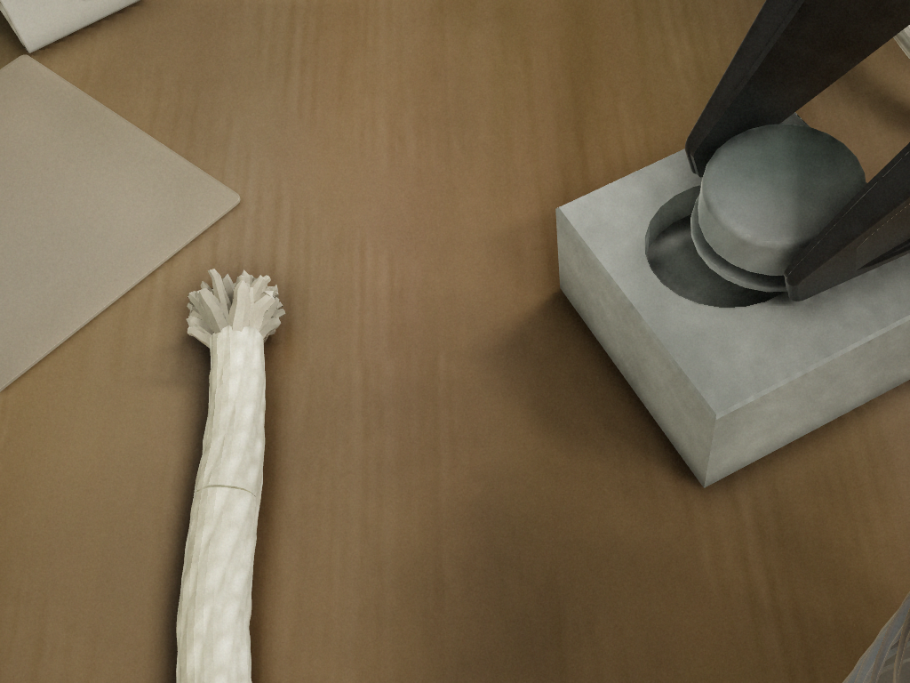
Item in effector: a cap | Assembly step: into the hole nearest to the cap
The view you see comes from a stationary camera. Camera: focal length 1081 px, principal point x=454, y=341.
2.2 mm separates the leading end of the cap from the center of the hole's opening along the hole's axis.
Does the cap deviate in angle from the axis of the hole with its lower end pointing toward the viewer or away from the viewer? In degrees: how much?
Away, 3.3 deg

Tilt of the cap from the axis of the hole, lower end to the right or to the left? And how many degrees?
Left, 1.5 deg

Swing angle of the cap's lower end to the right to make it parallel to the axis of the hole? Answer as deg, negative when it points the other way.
1.5

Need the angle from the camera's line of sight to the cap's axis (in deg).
37.0 deg

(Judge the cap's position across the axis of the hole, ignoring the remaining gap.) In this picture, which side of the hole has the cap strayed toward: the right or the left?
It has strayed toward the right.

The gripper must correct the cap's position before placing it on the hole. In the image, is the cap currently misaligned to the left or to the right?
To the right

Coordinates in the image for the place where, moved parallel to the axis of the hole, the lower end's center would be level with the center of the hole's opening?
x=771, y=233

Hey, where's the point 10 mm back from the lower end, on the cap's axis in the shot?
x=780, y=193

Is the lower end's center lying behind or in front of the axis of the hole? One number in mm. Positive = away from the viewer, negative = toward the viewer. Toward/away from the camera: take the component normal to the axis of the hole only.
3.5

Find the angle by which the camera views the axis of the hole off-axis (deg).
39.1 deg

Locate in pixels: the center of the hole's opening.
x=728, y=241

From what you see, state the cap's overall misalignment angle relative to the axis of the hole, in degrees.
3.6 deg
